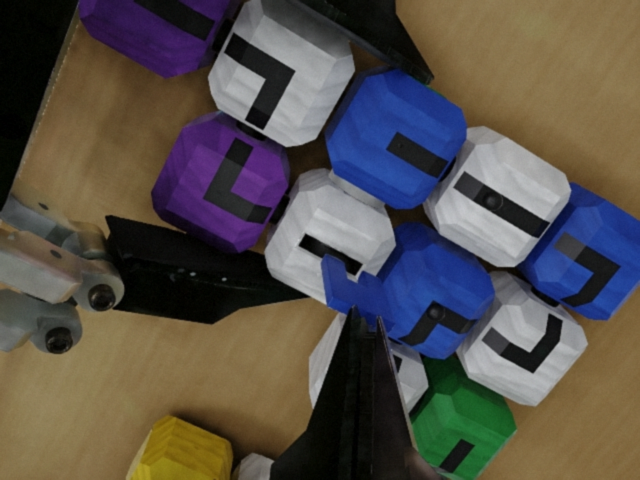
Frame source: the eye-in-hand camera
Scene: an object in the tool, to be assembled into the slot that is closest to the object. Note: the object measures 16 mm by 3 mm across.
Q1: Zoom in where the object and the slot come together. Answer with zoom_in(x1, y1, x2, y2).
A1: zoom_in(260, 150, 430, 320)
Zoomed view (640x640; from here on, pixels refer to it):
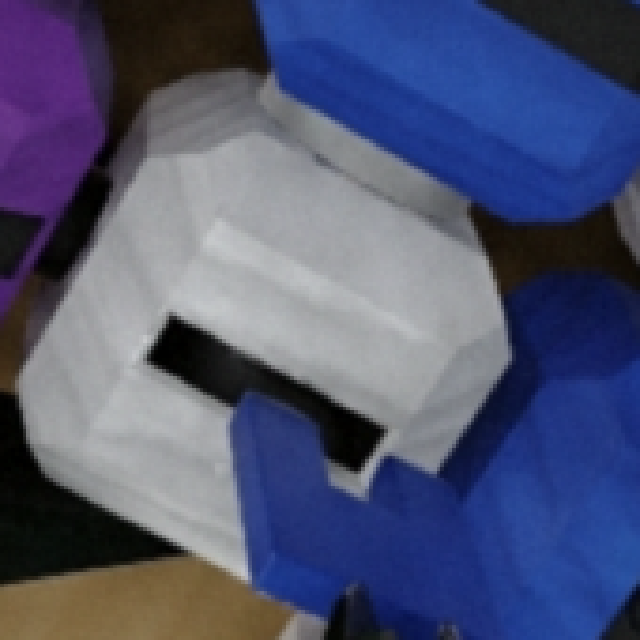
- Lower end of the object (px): [337, 437]
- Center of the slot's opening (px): [266, 397]
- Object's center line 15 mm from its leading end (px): [366, 555]
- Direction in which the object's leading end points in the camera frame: [-0.07, -0.44, 0.90]
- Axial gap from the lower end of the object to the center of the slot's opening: 1.1 mm
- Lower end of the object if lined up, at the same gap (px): [267, 404]
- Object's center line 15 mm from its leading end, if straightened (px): [356, 533]
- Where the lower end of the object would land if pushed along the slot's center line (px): [335, 430]

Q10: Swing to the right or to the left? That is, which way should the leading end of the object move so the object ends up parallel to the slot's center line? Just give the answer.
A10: Right

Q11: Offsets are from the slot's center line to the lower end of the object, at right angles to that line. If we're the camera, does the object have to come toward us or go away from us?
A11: toward us

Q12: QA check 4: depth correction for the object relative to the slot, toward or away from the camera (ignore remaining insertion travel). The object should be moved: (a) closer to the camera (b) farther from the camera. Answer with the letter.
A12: a

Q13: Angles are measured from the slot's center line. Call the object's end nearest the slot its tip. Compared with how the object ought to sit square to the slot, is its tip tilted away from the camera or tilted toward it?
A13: Toward it

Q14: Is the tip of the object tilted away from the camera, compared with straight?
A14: No

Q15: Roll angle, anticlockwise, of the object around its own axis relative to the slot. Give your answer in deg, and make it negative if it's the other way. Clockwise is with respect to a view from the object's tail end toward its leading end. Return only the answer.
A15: +1.7
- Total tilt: 6.4°
